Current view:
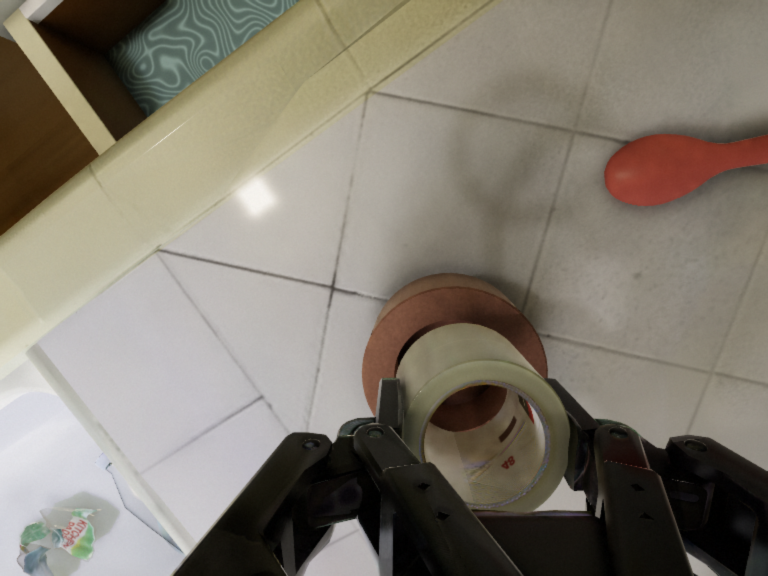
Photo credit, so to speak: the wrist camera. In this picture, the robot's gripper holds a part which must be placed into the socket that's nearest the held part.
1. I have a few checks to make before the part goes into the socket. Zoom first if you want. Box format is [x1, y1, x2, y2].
[340, 230, 580, 470]
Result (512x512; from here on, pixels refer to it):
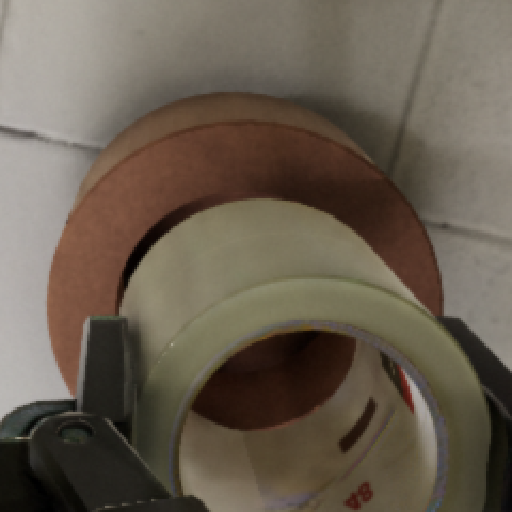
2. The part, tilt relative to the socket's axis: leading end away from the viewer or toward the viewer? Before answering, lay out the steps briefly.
If it were straight, the part would be seen about 24° from end-on
It's seen about 23° from end-on
Its rear end leans 24 - 23 = 1° toward the viewer, so its leading end points away from the viewer
Answer: away
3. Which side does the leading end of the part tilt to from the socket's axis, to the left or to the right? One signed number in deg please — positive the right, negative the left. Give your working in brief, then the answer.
Leading end at (258, 337)
30 mm back along its center line: (285, 404)
If it were straight, that would be at (274, 411)
The difference has a component of 12.0 px to the right
At about 6.03 px/mm, that's 12.0 / 6.03 = 2.0 mm
Its rear end leans asin(2.0 / 30) = 4° that way, so its leading end points to the left
Answer: -4
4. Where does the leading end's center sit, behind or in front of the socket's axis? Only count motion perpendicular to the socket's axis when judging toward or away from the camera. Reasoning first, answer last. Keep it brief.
Leading end at (258, 337), socket at (241, 314)
Gap along the axis ≈ 24.2 mm
Pushed straight in, it lands at (248, 292)
Its miss has a component of 20.2 px toward the viewer
Scale that way ≈ 4.19 px/mm
Offset = 20.2 / 4.19 = 4.8 mm
Answer: in front
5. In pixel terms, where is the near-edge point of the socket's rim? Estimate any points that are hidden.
(216, 193)
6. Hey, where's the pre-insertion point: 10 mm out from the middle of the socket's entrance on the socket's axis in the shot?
(245, 332)
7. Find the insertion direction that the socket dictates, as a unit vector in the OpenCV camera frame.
[0.08, -0.19, 0.98]
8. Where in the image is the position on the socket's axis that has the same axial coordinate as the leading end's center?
(250, 361)
